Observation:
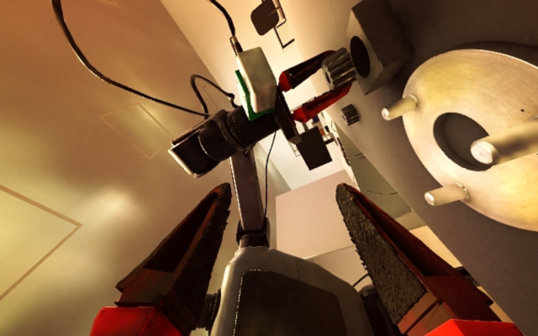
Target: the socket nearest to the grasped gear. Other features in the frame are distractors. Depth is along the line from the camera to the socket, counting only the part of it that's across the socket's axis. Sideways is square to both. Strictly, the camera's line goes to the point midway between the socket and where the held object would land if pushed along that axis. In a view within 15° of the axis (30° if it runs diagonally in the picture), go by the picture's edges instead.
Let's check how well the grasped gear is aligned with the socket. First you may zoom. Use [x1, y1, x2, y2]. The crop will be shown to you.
[310, 20, 410, 120]
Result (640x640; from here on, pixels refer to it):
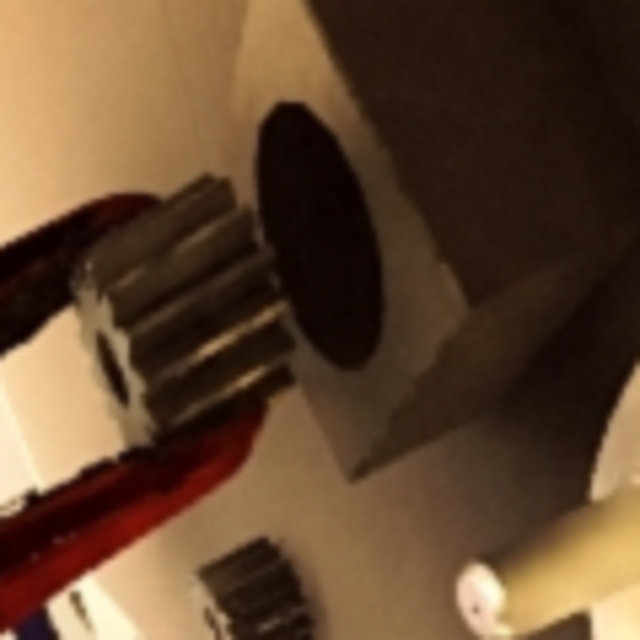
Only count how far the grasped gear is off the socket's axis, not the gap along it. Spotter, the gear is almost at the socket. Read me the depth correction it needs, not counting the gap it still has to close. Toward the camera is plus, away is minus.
+12.7 mm
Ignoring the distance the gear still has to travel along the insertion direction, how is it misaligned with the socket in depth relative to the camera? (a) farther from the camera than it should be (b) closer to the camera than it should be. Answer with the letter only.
a
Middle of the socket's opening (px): [315, 244]
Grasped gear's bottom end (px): [246, 291]
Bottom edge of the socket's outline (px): [357, 372]
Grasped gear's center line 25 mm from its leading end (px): [115, 368]
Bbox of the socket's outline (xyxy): [255, 101, 384, 370]
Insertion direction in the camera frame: [0.86, -0.41, -0.31]
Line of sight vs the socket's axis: 70°
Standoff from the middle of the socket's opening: 8.3 mm
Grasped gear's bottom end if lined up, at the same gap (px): [266, 273]
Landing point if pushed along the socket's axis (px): [291, 264]
